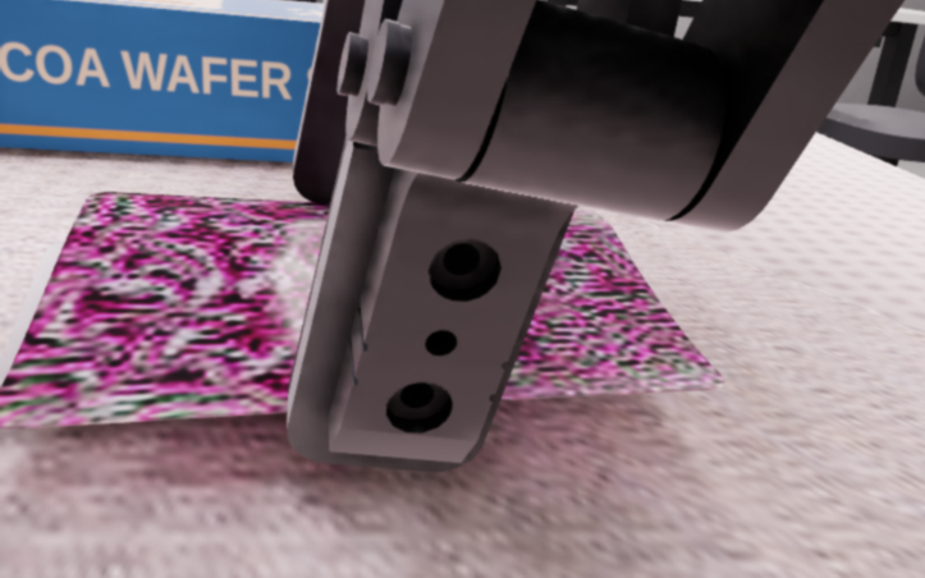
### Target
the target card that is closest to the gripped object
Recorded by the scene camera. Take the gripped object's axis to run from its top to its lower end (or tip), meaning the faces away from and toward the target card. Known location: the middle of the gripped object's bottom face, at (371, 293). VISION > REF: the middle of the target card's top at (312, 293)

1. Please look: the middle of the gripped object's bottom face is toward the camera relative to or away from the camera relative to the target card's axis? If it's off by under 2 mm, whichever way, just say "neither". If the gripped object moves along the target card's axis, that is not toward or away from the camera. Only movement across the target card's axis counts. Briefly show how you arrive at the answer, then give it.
Lower end at (371, 293), target card at (312, 293)
Gap along the axis ≈ 8.3 mm
Pushed straight on, it lands at (368, 343)
Its miss has a component of 48.6 px toward the camera
Scale that way ≈ 2.66 px/mm
Offset = 48.6 / 2.66 = 18.3 mm
Answer: Toward
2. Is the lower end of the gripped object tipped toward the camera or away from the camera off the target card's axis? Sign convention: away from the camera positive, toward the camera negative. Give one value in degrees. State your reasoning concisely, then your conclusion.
Lower end at (371, 293)
10 mm back along its center line: (374, 232)
If it were straight, that would be at (375, 229)
The difference has a component of 3.1 px toward the camera
At about 2.33 px/mm, that's 3.1 / 2.33 = 1.3 mm
Its top leans asin(1.3 / 10) = 7° that way, so its lower end points away from the camera
Answer: 7
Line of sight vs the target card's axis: 66°
